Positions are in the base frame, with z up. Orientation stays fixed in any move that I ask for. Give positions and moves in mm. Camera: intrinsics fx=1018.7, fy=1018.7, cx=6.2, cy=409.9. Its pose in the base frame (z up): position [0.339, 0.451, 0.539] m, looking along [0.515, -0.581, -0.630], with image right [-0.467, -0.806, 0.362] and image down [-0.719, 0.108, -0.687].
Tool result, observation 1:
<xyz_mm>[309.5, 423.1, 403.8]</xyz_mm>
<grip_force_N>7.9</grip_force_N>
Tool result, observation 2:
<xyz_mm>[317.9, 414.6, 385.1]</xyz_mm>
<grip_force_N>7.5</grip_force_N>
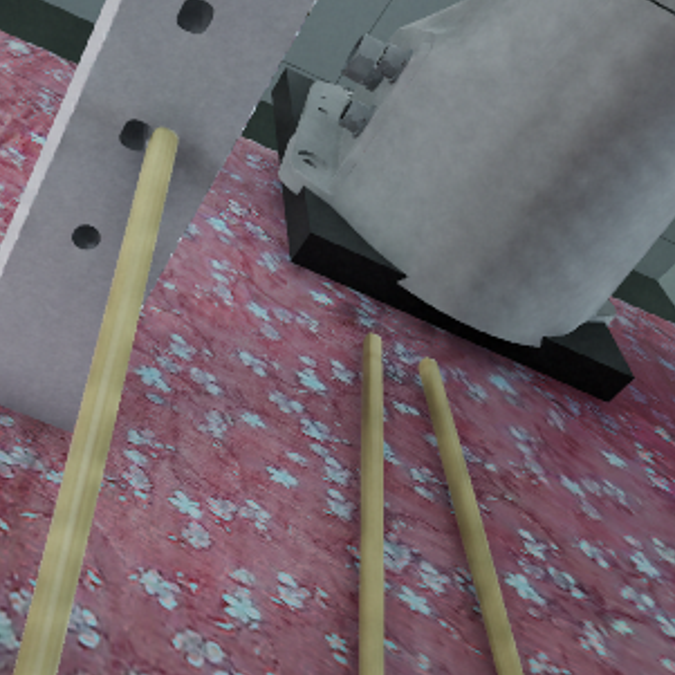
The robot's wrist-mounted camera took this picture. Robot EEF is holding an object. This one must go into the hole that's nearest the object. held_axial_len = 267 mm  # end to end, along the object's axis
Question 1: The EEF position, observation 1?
[309.5, 423.1, 403.8]
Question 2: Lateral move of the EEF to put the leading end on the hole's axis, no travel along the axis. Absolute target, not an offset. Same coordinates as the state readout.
[321.6, 419.1, 380.6]
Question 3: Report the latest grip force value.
7.5 N
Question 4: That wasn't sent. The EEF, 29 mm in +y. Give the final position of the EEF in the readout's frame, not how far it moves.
[317.9, 443.6, 385.1]
